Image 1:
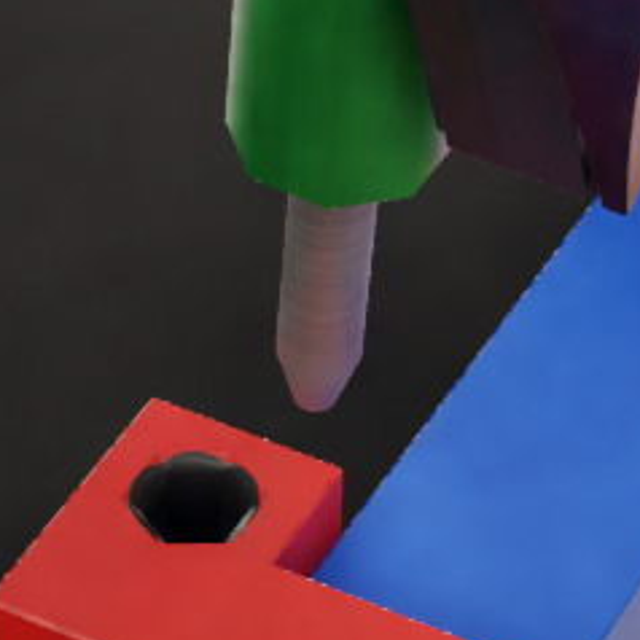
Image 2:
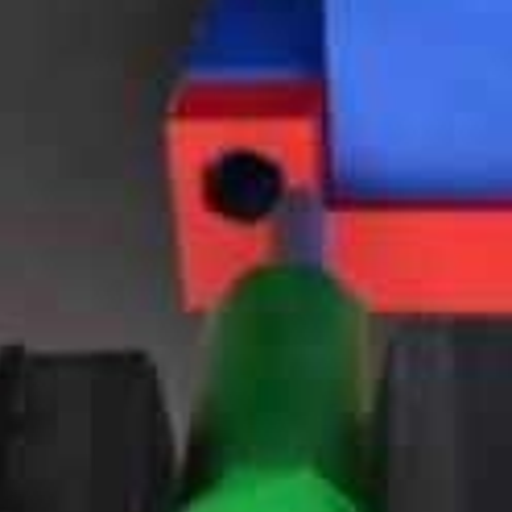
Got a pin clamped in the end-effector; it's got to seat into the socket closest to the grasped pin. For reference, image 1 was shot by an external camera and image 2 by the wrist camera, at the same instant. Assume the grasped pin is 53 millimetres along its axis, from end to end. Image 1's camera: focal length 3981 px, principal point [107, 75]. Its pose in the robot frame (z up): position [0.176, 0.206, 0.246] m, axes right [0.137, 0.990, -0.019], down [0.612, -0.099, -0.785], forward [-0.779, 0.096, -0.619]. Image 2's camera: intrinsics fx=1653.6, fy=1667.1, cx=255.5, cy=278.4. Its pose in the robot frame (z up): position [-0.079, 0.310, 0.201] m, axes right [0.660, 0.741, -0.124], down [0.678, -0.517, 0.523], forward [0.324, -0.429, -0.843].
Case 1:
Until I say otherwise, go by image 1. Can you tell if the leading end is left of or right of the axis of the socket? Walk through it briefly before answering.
Leading end at [314, 399], socket at [195, 497]
Gap along the axis ≈ 9.7 mm
Pushed straight in, it lands at [312, 498]
Its miss has a component of 117.0 px right
Scale that way ≈ 13.91 px/mm
Offset = 117.0 / 13.91 = 8.4 mm
Answer: right
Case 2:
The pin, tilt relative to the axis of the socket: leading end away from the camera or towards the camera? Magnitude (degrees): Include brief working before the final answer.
If it were straight, the pin would be seen about 47° from end-on
It's seen about 45° from end-on
Its tail end leans 47 - 45 = 2° towards the camera, so its leading end points away from the camera
Answer: away, 2 degrees
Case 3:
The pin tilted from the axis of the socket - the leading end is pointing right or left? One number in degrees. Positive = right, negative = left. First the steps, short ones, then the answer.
Leading end at [314, 399]
30 mm back along its center line: [344, 74]
If it were straight, that would be at [320, 64]
The difference has a component of 23.4 px right
At about 15.26 px/mm, that's 23.4 / 15.26 = 1.5 mm
Its tail end leans asin(1.5 / 30) = 3° that way, so its leading end points left
Answer: -3
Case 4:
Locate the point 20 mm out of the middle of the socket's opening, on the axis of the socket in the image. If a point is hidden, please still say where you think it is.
[193, 288]
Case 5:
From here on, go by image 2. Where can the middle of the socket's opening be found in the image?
[243, 184]
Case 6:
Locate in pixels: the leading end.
[300, 196]
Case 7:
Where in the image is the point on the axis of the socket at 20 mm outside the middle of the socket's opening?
[217, 282]
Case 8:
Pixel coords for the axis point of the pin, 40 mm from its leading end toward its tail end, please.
[280, 435]
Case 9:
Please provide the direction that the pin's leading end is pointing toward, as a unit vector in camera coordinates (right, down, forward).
[0.06, -0.53, 0.85]
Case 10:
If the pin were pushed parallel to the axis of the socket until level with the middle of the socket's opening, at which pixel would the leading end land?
[309, 152]
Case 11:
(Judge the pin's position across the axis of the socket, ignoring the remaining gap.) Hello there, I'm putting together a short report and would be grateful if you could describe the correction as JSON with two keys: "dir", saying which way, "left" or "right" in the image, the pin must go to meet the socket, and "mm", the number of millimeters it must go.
{"dir": "left", "mm": 6.1}
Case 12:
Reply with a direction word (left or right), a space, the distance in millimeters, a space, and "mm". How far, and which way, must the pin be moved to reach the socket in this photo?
left 6.1 mm
